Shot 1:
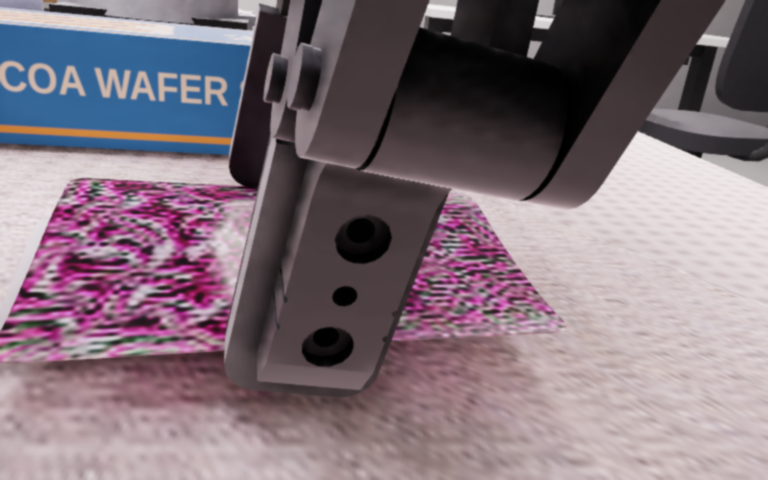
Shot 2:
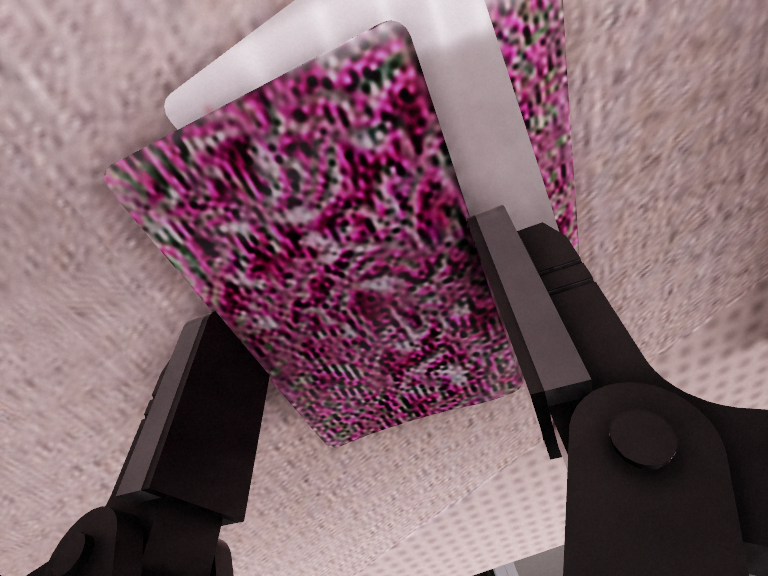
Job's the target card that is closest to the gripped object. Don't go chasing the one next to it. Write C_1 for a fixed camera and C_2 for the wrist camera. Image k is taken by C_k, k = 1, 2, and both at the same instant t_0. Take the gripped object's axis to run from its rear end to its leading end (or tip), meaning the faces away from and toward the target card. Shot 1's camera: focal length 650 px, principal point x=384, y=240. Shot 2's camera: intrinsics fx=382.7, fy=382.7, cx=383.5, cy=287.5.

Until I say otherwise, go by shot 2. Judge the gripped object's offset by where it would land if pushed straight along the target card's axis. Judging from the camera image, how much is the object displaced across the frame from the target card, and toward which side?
17.5 mm toward the left
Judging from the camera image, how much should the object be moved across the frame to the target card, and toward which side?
17.5 mm toward the right
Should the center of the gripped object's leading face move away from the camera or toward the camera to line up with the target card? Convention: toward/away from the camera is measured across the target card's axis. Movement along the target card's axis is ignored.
toward
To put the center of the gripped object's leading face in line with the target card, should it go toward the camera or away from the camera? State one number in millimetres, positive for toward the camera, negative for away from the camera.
10.5
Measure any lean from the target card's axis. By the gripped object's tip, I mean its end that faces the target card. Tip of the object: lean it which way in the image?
Left
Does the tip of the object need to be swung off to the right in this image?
No.
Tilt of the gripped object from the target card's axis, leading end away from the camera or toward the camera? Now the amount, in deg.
0 degrees
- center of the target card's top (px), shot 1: x=244, y=257
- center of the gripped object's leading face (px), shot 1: x=290, y=257
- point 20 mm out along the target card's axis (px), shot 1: x=247, y=167
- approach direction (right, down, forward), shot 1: [-0.10, 0.93, 0.36]
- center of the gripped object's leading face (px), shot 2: x=356, y=299
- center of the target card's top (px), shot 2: x=413, y=217
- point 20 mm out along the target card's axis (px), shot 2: x=437, y=260
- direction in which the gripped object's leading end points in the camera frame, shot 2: [-0.02, -0.57, 0.82]
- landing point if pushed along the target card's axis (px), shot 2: x=353, y=279
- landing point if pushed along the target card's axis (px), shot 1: x=288, y=296
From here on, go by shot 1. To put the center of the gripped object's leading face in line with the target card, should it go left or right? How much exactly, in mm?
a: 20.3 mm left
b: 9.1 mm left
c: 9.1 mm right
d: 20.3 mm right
b
